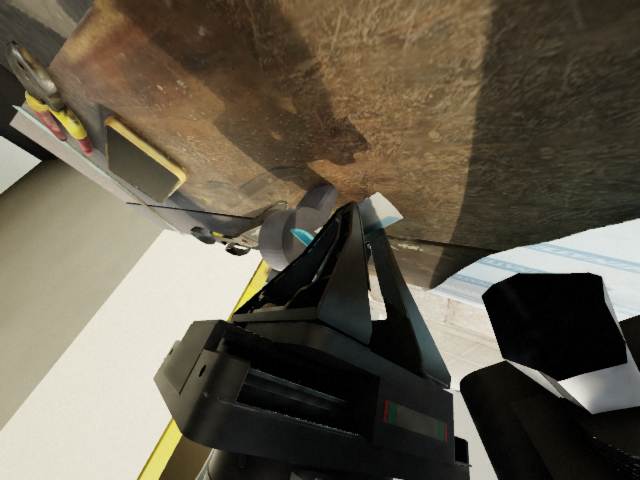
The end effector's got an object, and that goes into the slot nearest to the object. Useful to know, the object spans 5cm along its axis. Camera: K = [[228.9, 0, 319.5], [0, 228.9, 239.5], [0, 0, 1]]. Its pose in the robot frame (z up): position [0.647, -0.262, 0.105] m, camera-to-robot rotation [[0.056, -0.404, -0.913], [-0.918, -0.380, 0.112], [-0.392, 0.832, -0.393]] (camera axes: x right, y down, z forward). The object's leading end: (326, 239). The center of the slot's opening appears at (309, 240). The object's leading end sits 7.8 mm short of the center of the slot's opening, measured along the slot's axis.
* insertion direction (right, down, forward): [-0.70, 0.00, 0.71]
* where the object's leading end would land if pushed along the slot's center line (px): (318, 239)
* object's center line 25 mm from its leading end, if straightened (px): (357, 239)
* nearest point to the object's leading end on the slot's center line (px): (317, 240)
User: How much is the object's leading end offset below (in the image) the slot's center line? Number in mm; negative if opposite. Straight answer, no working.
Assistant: -0.5
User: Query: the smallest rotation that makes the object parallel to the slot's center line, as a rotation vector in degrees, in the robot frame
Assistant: [-13, -12, -12]
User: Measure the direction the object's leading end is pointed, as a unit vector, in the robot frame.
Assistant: [-0.79, 0.53, 0.30]
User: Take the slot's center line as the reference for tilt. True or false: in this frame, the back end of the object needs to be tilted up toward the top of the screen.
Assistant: False
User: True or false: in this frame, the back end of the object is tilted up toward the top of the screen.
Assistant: True
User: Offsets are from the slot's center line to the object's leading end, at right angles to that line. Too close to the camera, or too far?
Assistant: Too far.
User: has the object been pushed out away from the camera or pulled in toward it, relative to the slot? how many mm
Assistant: pushed out away from the camera, 8.7 mm
